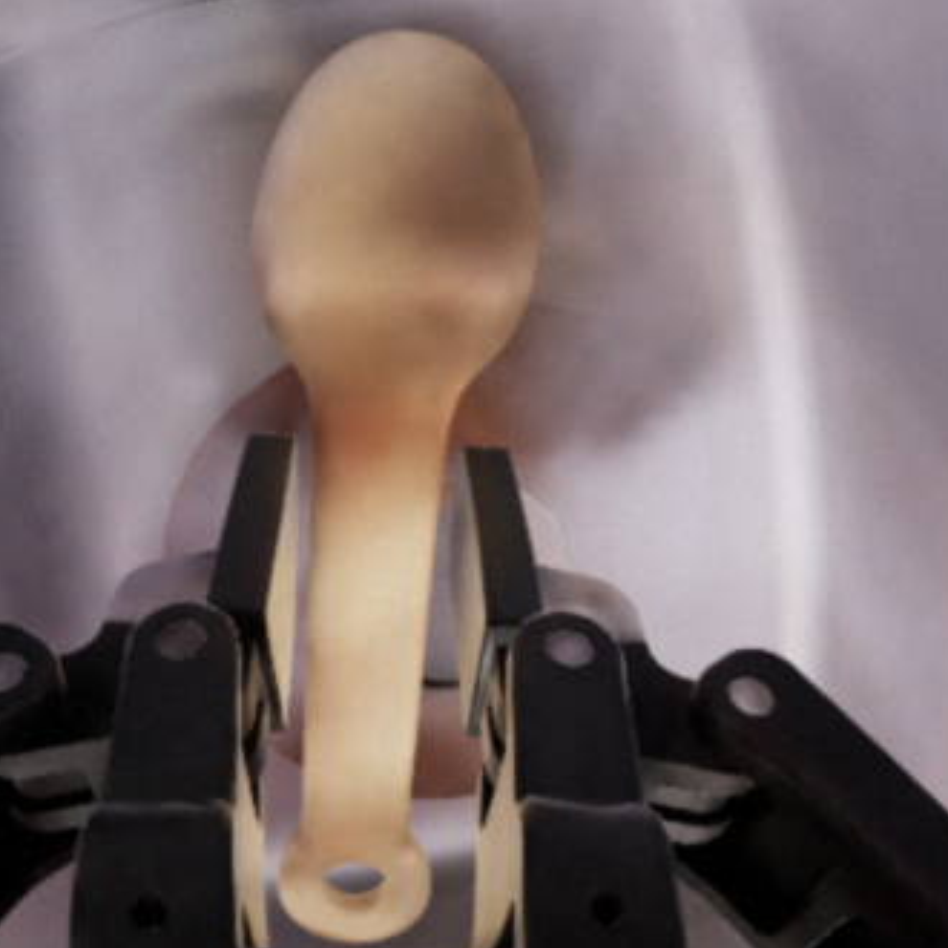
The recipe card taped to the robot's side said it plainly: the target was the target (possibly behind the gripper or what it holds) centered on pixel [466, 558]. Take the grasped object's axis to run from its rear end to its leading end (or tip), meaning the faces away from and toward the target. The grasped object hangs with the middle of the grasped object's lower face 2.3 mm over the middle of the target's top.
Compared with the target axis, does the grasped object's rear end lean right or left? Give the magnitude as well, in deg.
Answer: 0 deg
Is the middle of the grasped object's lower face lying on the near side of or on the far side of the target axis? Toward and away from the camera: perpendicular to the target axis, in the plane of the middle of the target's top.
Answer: near side
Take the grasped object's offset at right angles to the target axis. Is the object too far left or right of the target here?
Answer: left
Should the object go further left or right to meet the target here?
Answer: right
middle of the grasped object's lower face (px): (358, 529)
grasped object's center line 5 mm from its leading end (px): (358, 536)
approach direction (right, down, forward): [-0.10, -0.20, 0.98]
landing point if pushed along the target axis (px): (358, 525)
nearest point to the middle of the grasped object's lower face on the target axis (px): (468, 561)
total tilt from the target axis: 0 deg
